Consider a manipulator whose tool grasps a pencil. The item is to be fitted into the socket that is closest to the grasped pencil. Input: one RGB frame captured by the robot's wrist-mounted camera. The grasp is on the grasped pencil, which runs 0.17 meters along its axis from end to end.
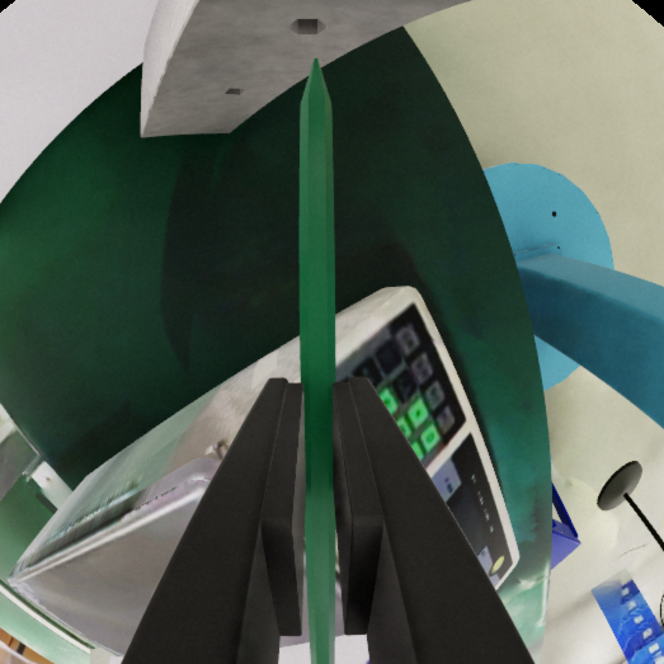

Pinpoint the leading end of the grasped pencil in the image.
(316, 59)
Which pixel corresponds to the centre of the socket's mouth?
(307, 26)
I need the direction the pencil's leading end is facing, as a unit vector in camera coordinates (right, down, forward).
[-0.01, -0.99, -0.17]
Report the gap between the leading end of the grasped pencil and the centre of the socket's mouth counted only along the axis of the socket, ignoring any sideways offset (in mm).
10
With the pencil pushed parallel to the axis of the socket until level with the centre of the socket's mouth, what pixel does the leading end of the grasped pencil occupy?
(315, 31)
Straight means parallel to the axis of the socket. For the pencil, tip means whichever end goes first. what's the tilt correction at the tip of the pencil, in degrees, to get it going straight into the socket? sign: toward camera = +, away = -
+19°
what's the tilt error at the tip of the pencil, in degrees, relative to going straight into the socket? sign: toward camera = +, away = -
-19°
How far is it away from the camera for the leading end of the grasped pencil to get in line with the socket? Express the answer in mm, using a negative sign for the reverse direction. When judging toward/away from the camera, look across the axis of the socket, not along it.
-3
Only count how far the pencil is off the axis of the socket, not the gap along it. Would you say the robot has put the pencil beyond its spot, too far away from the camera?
Yes
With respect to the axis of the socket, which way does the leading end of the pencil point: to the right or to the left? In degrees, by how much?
1 degree right
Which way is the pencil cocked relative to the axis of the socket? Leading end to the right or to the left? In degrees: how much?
1 degree right
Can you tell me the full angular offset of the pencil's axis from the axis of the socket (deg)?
19
